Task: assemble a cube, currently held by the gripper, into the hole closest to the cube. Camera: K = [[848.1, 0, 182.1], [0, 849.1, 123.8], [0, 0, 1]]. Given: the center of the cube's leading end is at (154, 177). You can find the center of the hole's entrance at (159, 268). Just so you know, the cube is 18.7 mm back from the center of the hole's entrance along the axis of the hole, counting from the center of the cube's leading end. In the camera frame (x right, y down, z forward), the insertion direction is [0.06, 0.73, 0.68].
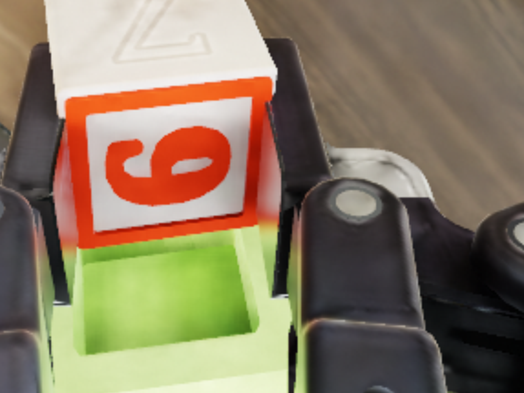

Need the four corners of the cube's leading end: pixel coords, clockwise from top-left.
(57, 131), (222, 112), (265, 229), (72, 255)
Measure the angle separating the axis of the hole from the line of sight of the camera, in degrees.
37
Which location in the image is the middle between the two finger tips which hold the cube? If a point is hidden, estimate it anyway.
(164, 84)
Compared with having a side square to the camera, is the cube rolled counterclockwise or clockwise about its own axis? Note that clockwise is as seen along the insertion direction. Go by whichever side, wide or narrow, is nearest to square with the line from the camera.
Counterclockwise
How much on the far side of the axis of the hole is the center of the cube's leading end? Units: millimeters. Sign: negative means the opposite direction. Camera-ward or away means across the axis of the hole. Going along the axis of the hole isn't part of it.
5
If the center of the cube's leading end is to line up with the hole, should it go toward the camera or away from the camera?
Toward
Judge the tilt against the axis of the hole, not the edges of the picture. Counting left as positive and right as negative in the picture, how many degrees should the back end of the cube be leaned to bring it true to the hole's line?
4°
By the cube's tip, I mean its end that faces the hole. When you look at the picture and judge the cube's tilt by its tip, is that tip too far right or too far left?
The tip is too far left.
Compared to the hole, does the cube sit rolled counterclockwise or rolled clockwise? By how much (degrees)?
4 deg counterclockwise
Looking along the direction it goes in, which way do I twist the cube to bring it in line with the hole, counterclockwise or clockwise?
Twist it 4° clockwise.
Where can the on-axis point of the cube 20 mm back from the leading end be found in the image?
(152, 80)
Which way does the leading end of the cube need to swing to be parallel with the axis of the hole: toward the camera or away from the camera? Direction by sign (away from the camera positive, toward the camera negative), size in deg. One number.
4
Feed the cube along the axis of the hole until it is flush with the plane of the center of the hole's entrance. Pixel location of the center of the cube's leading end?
(163, 247)
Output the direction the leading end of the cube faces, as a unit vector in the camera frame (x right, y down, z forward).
[0.00, 0.78, 0.63]
